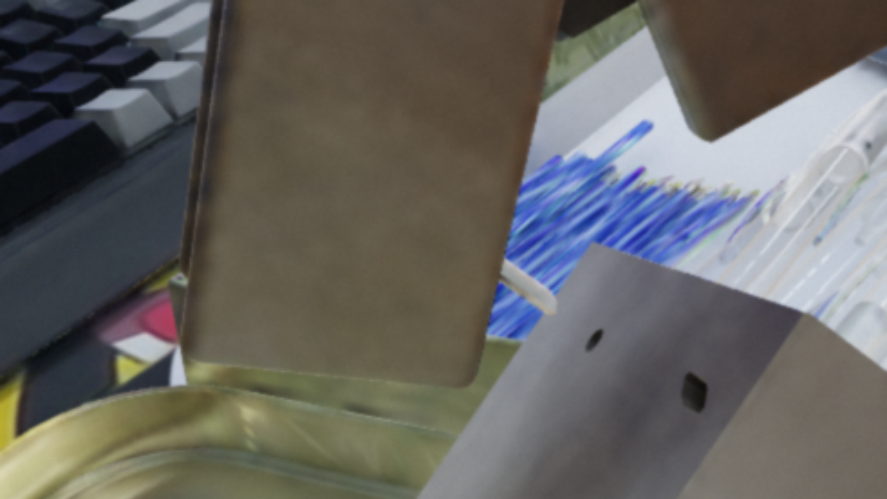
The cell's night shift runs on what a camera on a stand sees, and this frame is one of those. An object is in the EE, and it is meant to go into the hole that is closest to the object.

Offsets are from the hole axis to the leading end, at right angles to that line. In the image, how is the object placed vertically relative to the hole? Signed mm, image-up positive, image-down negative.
-1.1 mm

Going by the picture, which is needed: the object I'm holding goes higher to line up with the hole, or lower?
higher

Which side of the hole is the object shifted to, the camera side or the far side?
The far side, 1.3 mm.

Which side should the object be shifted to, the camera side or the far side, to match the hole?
The camera side, 1.3 mm.

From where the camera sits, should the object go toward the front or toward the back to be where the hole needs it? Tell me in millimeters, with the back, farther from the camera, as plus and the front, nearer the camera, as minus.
-1.3 mm
